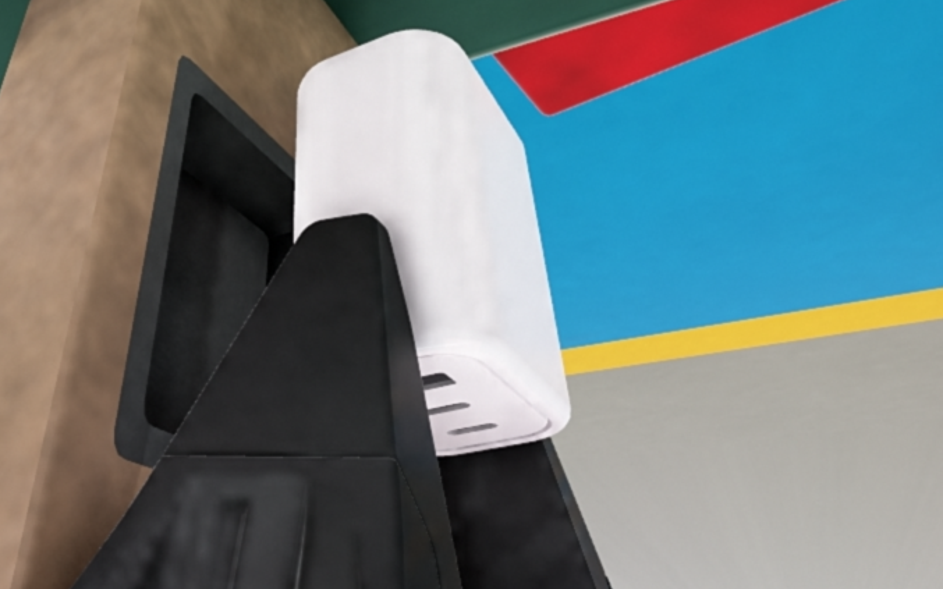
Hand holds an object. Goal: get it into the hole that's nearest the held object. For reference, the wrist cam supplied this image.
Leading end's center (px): (345, 271)
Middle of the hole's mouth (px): (261, 295)
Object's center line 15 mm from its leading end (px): (428, 248)
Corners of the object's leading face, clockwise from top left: (290, 90), (388, 192), (402, 458), (280, 393)
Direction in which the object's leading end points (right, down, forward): [-0.88, 0.30, 0.37]
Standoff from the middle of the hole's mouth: 15.2 mm
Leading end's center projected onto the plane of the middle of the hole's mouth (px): (268, 290)

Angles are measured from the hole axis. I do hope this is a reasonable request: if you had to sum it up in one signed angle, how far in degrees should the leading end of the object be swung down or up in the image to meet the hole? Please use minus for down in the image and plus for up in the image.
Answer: +2°

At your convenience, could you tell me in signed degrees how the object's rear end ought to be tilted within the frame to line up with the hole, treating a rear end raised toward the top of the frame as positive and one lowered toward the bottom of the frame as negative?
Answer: -2°

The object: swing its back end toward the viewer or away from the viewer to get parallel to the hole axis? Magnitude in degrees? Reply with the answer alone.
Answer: 0 degrees

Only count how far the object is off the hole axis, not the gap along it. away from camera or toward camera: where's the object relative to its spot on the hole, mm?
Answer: away from camera, 2.3 mm

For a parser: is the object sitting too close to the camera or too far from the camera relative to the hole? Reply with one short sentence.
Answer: It is too far from the camera.
